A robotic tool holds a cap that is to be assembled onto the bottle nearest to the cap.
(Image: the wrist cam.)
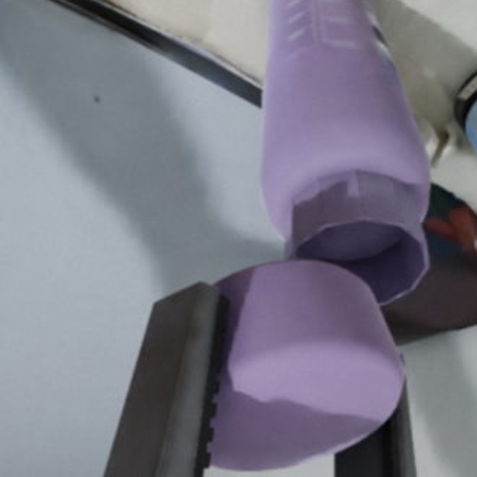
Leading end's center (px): (277, 328)
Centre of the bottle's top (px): (357, 268)
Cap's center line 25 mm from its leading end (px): (296, 415)
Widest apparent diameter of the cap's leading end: 205 px
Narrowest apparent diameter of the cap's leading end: 119 px
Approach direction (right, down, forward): [-0.03, -0.69, 0.72]
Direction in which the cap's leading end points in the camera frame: [-0.22, -0.64, 0.73]
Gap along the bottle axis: 30.6 mm
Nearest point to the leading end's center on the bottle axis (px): (369, 349)
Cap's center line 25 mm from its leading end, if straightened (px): (276, 420)
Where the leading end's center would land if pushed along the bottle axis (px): (277, 245)

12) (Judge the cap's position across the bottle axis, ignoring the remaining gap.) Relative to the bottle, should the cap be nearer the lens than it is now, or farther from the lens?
Farther

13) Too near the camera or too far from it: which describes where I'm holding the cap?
Too near the camera.

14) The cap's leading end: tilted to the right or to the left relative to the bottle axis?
Left

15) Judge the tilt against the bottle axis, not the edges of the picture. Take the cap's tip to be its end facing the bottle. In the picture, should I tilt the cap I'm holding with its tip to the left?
No

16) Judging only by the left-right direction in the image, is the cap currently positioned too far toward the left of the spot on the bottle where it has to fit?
Yes

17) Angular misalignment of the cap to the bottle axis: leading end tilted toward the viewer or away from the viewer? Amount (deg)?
Away, 2°

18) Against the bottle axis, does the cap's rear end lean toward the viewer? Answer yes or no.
Yes
